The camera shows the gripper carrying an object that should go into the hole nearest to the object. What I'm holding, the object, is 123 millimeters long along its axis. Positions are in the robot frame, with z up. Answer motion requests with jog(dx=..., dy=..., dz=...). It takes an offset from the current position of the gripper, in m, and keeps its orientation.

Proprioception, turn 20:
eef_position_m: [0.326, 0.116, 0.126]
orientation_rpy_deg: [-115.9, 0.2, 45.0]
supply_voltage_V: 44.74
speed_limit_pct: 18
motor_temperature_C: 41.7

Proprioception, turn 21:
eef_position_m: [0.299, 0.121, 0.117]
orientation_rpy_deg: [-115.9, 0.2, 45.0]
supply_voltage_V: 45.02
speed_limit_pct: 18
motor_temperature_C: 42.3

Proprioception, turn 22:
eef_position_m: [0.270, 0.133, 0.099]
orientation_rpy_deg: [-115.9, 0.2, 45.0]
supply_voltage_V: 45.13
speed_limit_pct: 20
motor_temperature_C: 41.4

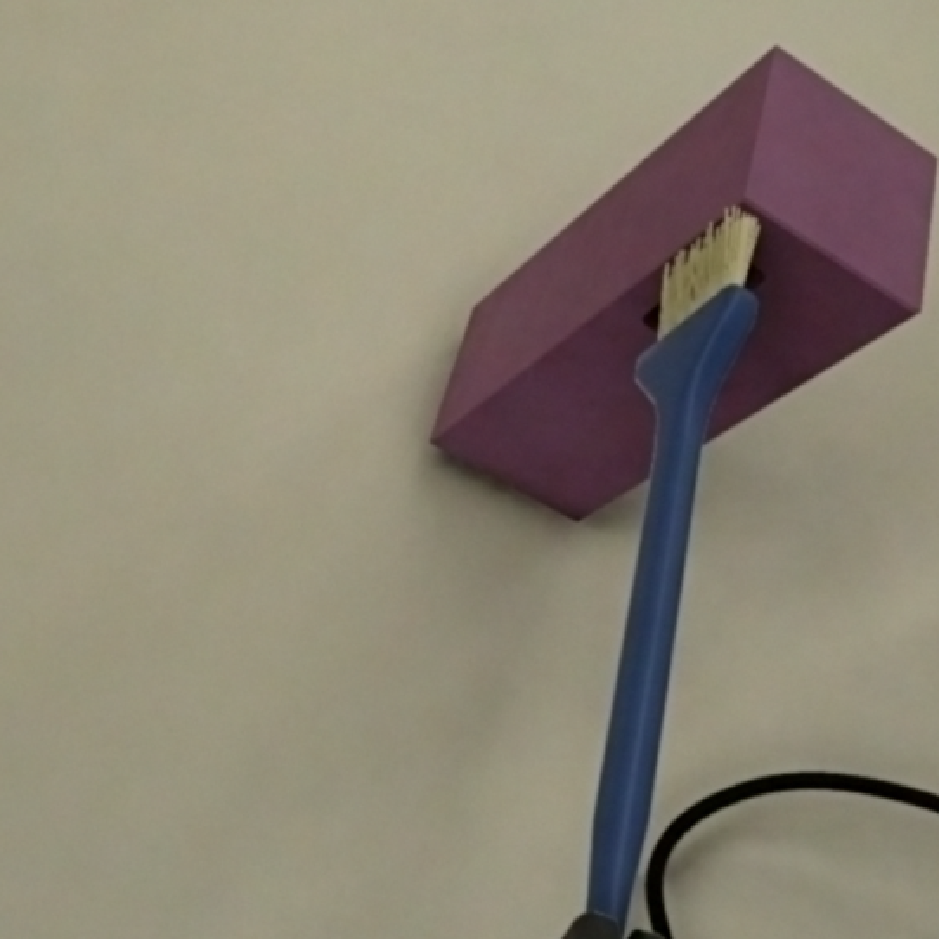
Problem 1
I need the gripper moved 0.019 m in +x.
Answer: jog(dx=0.019, dy=0.000, dz=0.000)
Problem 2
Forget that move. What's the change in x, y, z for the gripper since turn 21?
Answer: [-0.029, 0.012, -0.018]
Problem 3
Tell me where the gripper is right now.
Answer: [0.270, 0.133, 0.099]
